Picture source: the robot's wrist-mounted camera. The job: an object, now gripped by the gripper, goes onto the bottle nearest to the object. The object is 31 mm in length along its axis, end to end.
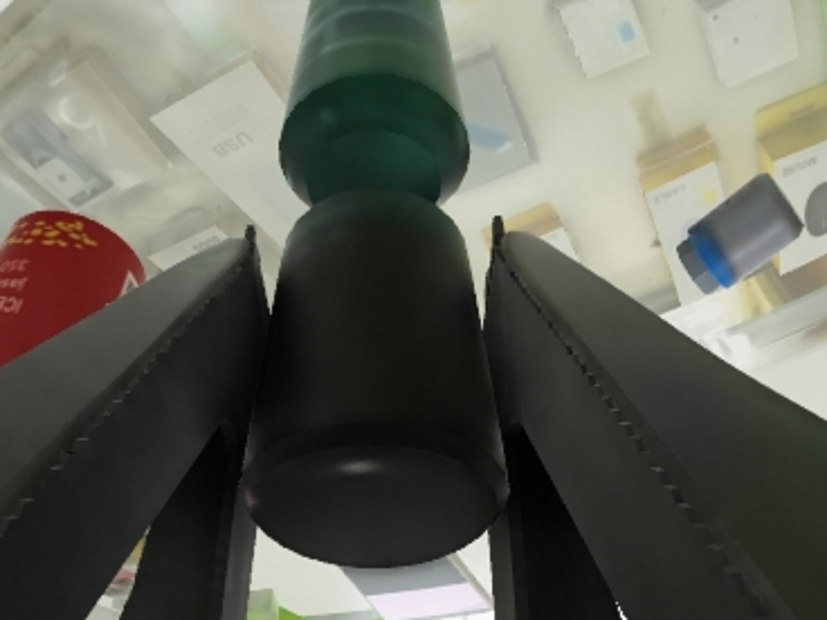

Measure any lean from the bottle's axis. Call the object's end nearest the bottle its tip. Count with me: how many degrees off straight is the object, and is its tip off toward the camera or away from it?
9 degrees, away from the camera.
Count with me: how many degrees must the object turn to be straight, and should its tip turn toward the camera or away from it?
9 degrees, toward the camera.
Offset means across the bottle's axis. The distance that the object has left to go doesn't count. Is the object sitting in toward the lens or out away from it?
in
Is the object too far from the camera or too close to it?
Too close to the camera, by 4.9 mm.
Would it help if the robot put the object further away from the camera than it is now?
Yes
